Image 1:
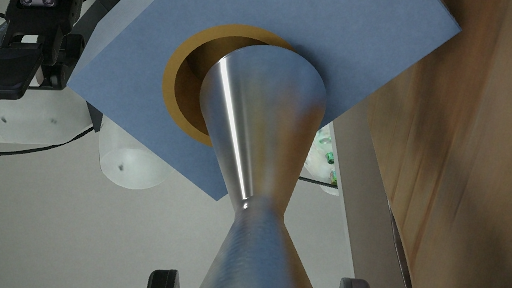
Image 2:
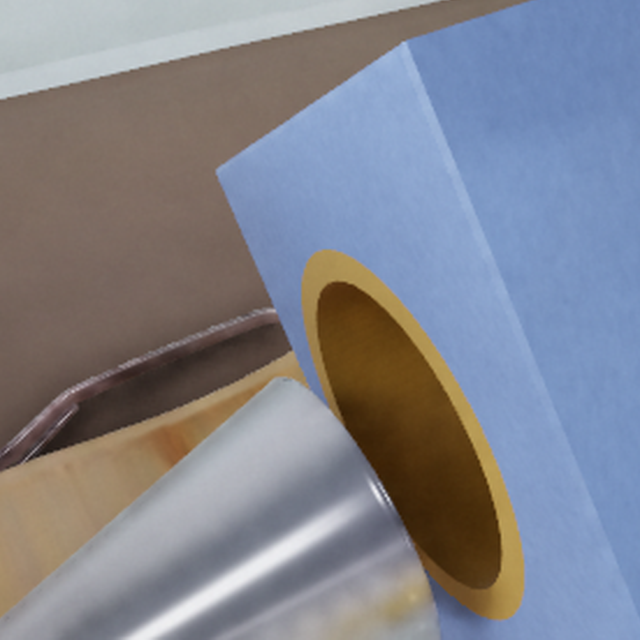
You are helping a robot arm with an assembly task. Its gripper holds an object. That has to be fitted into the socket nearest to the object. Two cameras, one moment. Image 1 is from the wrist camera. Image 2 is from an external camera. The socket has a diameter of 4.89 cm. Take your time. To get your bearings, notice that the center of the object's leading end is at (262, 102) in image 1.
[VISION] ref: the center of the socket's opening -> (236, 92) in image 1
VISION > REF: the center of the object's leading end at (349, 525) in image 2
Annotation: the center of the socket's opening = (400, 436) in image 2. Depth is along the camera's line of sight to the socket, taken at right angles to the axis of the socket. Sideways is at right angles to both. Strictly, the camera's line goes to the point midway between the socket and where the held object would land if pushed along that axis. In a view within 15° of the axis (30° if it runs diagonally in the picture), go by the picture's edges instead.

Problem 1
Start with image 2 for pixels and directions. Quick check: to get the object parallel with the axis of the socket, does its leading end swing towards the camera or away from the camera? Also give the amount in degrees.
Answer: Towards, 2 degrees

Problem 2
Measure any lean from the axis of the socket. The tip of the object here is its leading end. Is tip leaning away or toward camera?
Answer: away
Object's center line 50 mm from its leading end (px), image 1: (260, 188)

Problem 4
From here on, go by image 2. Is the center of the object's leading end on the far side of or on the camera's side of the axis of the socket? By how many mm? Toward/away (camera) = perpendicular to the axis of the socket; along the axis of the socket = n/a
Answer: Far side, 7.6 mm

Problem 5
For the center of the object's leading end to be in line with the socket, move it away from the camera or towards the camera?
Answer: Towards
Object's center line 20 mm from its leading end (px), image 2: (218, 603)
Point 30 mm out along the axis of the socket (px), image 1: (234, 137)
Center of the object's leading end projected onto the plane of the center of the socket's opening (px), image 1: (262, 87)
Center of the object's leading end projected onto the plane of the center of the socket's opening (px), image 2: (411, 488)
